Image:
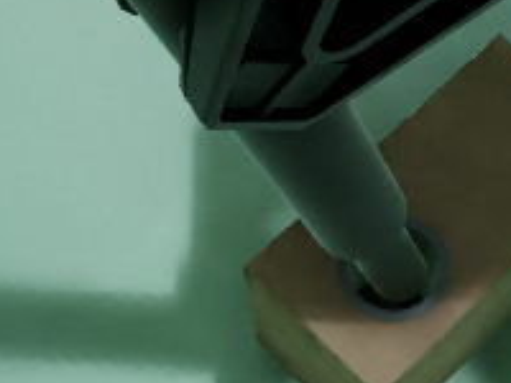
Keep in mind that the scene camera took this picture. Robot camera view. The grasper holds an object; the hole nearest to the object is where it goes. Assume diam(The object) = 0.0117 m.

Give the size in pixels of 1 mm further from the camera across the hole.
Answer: 6.9
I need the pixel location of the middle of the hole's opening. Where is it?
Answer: (393, 266)
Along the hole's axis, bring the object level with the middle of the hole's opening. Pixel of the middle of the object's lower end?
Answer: (400, 278)
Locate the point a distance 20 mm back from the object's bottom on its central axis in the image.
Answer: (365, 224)
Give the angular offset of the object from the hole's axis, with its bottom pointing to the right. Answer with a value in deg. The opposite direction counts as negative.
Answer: +15
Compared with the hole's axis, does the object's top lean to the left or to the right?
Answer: Left
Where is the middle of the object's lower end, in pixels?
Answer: (400, 276)
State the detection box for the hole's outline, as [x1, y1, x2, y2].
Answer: [347, 223, 439, 310]
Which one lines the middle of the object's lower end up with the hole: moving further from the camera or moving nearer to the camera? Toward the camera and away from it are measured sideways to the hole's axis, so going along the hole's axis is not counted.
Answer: Further
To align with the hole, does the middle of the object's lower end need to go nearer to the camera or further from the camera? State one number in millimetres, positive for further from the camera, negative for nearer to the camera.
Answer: +1.6
